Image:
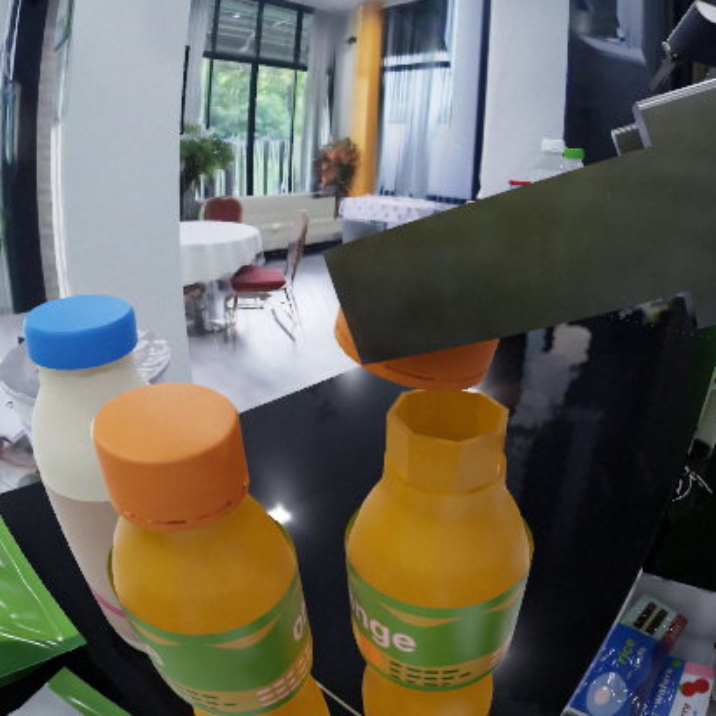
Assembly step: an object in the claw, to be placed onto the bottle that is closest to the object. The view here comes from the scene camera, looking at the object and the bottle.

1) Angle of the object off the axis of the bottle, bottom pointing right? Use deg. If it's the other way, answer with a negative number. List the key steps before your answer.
Bottom at (410, 348)
10 mm back along its center line: (424, 304)
If it were straight, that would be at (412, 301)
The difference has a component of 12.2 px right
At about 5.06 px/mm, that's 12.2 / 5.06 = 2.4 mm
Its rear end leans asin(2.4 / 10) = 14° that way, so its bottom points left
Answer: -14
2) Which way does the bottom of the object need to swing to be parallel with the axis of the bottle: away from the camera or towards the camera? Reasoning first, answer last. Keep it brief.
If it were straight, the object would be seen about 67° from end-on
It's seen about 64° from end-on
Its rear end leans 67 - 64 = 3° towards the camera, so its bottom points away from the camera
Answer: Towards
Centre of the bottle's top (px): (449, 411)
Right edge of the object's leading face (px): (486, 368)
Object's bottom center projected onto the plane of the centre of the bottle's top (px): (408, 413)
